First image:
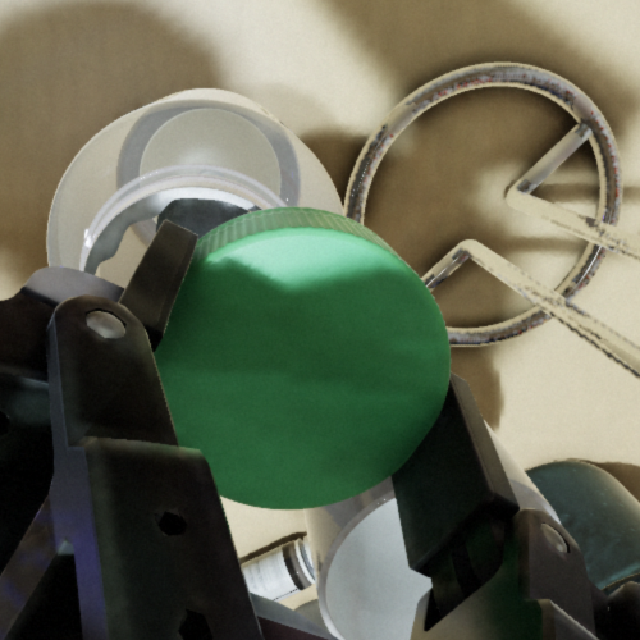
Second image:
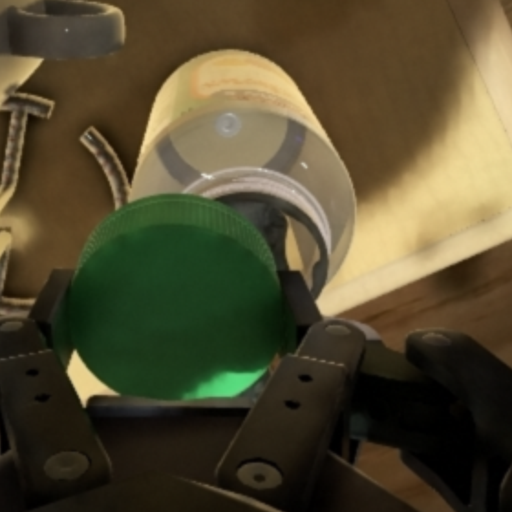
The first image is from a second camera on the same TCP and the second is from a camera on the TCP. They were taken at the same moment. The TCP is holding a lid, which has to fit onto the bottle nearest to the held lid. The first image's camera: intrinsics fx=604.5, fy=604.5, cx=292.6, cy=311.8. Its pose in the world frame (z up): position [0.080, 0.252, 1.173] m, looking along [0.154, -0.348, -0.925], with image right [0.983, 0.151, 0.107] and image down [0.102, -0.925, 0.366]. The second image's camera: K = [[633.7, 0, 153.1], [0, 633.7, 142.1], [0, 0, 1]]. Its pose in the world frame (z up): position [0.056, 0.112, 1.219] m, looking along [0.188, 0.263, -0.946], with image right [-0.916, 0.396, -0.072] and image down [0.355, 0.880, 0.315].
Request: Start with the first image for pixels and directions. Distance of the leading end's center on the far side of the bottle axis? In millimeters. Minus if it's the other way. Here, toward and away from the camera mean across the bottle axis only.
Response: 9.1
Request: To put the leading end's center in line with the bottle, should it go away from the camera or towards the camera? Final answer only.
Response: Towards
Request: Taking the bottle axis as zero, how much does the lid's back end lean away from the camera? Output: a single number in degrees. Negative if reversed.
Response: -1
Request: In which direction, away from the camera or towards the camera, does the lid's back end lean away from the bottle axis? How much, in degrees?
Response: 1° towards
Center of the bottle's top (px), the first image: (197, 299)
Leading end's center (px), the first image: (289, 342)
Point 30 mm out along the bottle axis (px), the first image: (190, 360)
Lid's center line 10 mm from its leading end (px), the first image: (294, 362)
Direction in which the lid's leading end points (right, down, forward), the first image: [-0.10, -0.35, 0.93]
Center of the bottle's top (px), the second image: (246, 266)
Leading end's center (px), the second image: (176, 284)
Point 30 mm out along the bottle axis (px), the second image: (254, 324)
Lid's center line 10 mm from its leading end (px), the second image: (175, 303)
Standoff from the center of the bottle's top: 6.4 mm
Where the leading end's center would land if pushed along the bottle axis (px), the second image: (177, 273)
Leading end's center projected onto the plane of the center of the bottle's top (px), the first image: (286, 331)
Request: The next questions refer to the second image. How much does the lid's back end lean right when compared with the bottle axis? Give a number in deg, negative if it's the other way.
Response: 1
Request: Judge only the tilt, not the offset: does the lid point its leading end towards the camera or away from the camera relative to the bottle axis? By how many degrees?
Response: 1° towards
